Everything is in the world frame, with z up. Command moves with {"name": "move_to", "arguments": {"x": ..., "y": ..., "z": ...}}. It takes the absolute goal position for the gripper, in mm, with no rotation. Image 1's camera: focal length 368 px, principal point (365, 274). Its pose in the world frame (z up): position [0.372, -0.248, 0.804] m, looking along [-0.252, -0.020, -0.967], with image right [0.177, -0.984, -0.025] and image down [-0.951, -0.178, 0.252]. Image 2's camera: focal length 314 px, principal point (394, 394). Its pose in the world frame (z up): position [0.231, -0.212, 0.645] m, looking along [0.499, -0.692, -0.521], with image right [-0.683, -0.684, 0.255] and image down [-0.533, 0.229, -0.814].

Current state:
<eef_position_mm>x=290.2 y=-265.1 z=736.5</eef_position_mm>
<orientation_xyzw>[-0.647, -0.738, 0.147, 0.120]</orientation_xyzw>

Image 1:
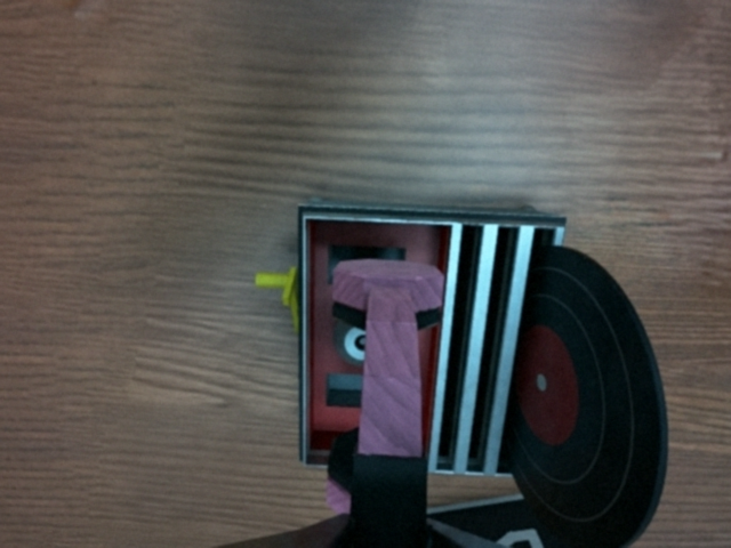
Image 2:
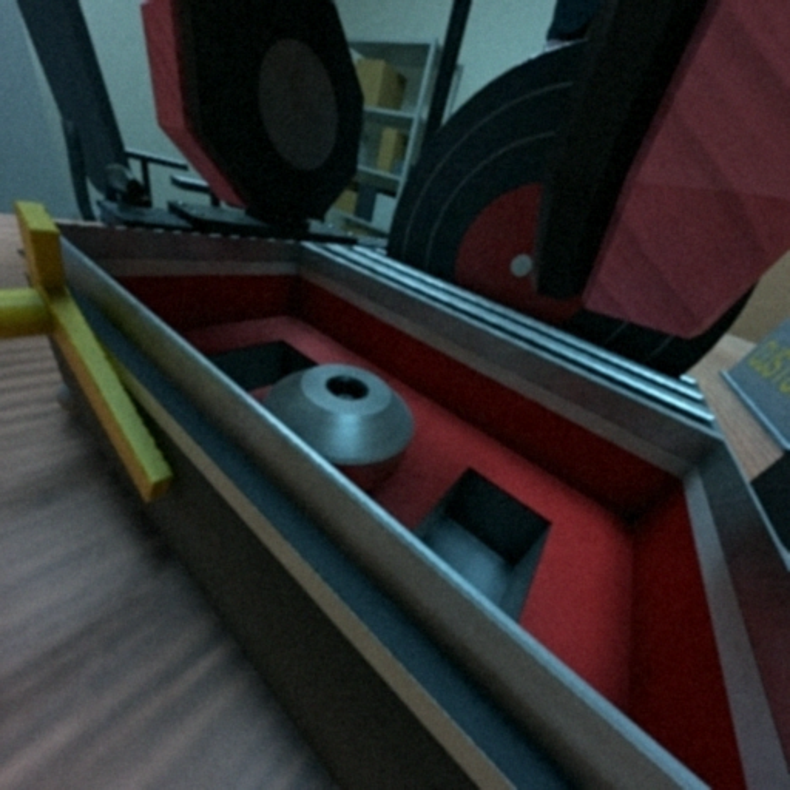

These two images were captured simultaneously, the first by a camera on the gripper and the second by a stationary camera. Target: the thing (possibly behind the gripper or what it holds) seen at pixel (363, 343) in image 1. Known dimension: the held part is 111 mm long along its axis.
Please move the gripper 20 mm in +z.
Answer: {"name": "move_to", "arguments": {"x": 290.2, "y": -265.1, "z": 756.5}}
